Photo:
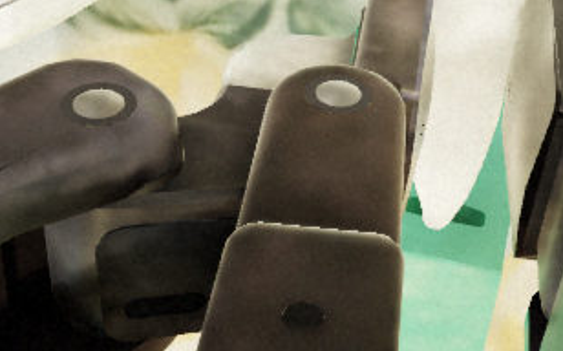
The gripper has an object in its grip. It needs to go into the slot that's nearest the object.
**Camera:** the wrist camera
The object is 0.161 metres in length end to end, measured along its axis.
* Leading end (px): [435, 222]
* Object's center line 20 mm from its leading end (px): [452, 130]
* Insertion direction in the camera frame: [-0.15, 0.77, 0.62]
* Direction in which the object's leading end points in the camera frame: [-0.15, 0.68, 0.72]
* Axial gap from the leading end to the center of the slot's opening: 7.4 mm
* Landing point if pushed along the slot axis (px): [429, 257]

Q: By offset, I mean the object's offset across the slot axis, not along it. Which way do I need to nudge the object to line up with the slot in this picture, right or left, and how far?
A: Right, 1.1 mm

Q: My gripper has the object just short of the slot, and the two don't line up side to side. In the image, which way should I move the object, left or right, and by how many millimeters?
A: Right, 1.1 mm

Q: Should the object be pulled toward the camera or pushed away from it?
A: pushed

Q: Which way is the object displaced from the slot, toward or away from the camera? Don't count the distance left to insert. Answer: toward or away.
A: toward

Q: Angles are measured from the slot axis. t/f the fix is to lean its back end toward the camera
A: false
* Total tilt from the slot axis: 8 degrees
